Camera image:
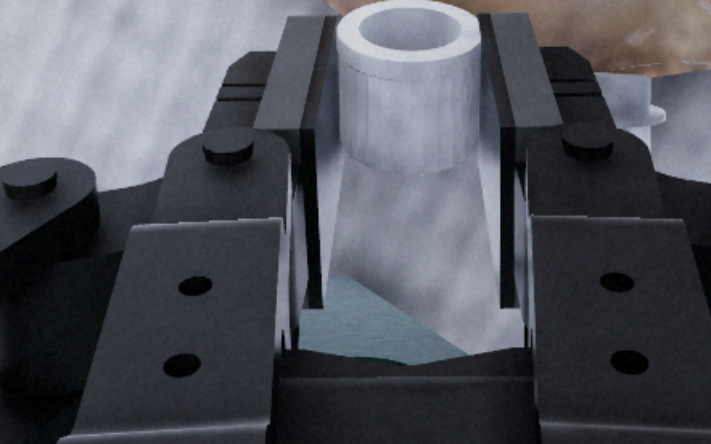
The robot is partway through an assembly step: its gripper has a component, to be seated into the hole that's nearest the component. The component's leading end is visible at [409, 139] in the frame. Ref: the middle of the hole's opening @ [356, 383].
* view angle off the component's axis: 60°
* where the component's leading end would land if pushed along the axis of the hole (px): [407, 385]
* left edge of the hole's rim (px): [282, 383]
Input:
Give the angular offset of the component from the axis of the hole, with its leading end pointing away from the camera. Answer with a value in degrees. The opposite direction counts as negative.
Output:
20
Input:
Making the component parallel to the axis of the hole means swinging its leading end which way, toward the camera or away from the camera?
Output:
toward
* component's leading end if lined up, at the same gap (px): [357, 139]
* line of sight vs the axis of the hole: 68°
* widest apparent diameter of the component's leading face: 139 px
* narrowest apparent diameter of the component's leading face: 71 px
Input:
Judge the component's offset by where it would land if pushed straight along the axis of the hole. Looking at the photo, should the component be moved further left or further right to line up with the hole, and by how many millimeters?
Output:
Further left, 7 mm
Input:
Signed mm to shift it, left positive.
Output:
7 mm
